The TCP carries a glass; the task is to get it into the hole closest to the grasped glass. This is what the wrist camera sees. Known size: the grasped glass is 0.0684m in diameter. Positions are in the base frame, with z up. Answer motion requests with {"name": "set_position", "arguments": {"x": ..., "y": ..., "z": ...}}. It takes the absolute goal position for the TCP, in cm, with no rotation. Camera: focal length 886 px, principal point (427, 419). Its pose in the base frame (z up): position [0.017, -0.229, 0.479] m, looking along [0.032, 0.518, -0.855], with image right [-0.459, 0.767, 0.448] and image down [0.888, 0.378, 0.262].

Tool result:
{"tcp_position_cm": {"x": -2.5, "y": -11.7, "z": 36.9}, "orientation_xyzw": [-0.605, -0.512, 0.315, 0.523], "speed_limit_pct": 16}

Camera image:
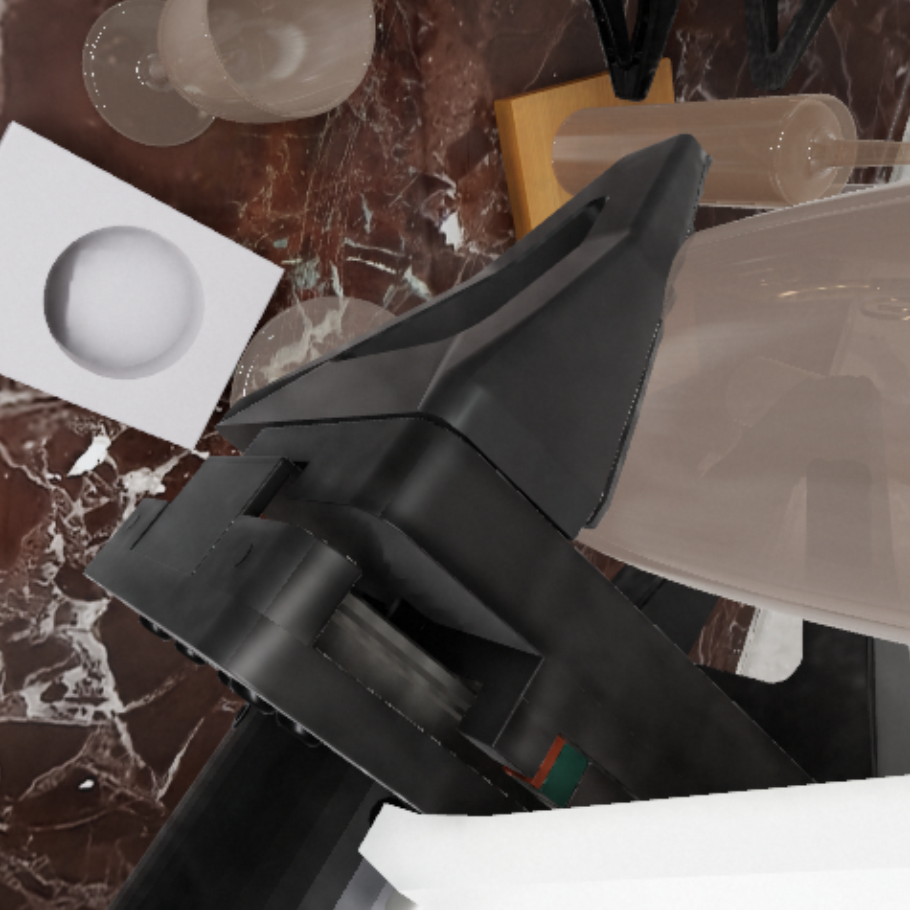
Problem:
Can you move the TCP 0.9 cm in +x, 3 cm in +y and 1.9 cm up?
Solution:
{"name": "set_position", "arguments": {"x": -1.6, "y": -8.7, "z": 38.8}}
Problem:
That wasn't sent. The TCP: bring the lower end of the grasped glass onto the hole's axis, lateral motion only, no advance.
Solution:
{"name": "set_position", "arguments": {"x": -1.3, "y": -14.9, "z": 36.9}}
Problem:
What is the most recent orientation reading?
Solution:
[-0.605, -0.512, 0.315, 0.523]
